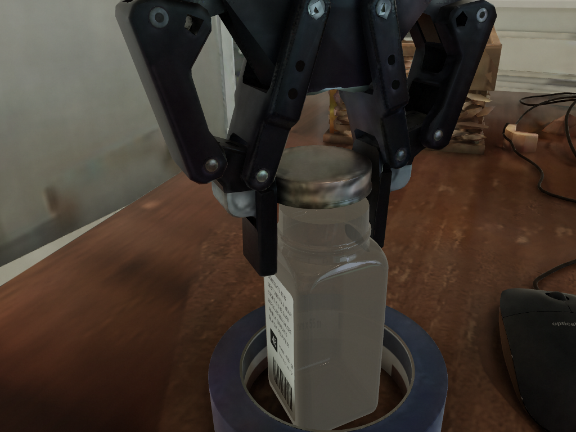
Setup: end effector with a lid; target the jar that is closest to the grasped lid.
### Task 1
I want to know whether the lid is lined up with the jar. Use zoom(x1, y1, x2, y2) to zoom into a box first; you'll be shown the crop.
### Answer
zoom(160, 70, 370, 280)
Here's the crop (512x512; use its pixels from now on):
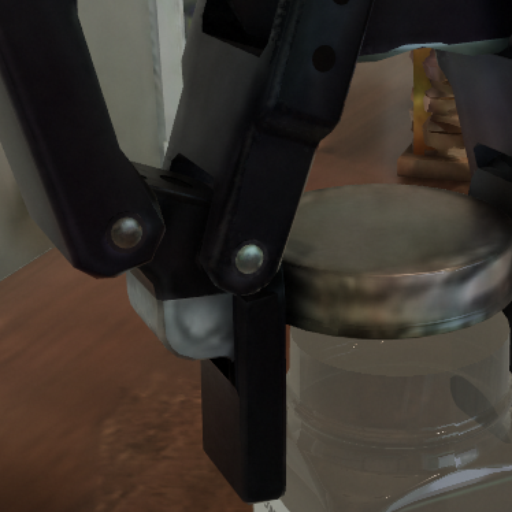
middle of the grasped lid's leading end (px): [380, 283]
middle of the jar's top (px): [399, 323]
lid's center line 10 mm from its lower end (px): [381, 227]
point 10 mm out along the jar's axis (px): [400, 267]
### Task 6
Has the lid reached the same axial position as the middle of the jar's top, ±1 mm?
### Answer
no
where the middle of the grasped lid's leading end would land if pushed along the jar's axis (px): [380, 311]
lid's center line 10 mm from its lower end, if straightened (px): [380, 227]
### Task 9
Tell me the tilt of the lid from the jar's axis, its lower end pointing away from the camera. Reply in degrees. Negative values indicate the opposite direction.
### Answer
0
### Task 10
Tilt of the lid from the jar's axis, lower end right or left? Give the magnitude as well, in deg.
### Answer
0°
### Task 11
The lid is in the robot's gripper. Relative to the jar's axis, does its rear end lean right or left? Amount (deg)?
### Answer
0°
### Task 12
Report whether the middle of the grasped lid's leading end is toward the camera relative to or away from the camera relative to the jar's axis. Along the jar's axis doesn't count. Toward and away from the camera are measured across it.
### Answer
away
